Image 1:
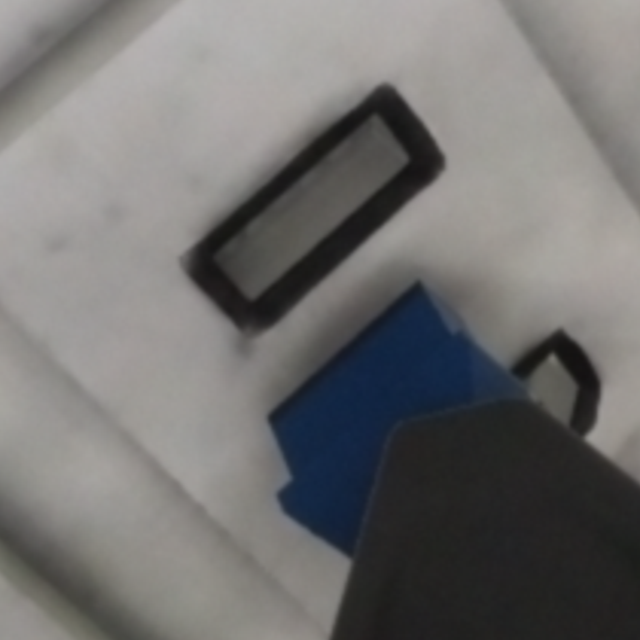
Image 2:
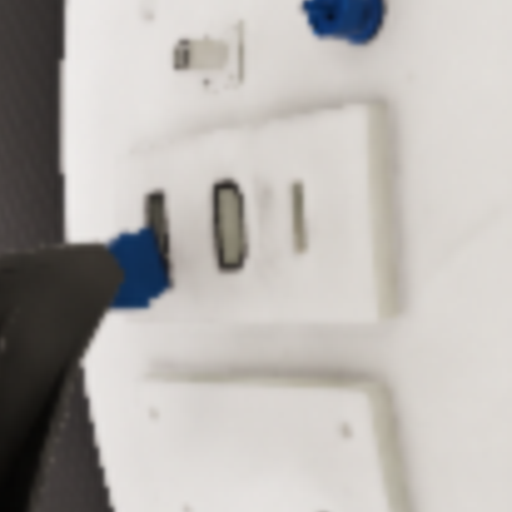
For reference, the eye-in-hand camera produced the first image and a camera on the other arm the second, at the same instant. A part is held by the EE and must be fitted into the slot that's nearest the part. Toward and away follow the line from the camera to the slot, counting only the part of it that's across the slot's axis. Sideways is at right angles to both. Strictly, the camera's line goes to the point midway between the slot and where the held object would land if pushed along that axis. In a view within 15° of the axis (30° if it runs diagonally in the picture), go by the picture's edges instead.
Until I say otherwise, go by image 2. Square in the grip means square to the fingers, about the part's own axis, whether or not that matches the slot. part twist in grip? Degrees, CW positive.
-8.4°
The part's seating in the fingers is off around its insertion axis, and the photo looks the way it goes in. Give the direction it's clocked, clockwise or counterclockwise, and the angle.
counterclockwise, 8.4°
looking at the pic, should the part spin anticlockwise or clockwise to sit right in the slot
clockwise
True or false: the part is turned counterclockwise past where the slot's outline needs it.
True
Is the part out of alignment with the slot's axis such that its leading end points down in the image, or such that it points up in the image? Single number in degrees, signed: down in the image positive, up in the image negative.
-10.5
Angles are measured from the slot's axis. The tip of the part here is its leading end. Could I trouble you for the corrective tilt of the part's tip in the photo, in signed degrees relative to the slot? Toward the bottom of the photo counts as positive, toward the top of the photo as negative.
+10.5°
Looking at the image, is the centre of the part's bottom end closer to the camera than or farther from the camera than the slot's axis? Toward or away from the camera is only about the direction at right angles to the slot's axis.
closer
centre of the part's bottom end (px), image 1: (364, 366)
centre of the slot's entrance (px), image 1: (315, 209)
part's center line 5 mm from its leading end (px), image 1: (381, 401)
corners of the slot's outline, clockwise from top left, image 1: (209, 257), (376, 110), (415, 164), (254, 308)
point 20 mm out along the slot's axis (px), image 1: (423, 314)
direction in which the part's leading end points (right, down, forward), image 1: [-0.31, -0.44, 0.84]
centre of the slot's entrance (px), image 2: (156, 235)
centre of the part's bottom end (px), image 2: (158, 258)
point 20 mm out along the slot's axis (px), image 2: (103, 244)
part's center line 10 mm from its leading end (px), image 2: (132, 271)
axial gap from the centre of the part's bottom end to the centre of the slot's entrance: 7 mm
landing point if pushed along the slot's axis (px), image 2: (178, 254)
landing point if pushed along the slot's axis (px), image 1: (327, 326)
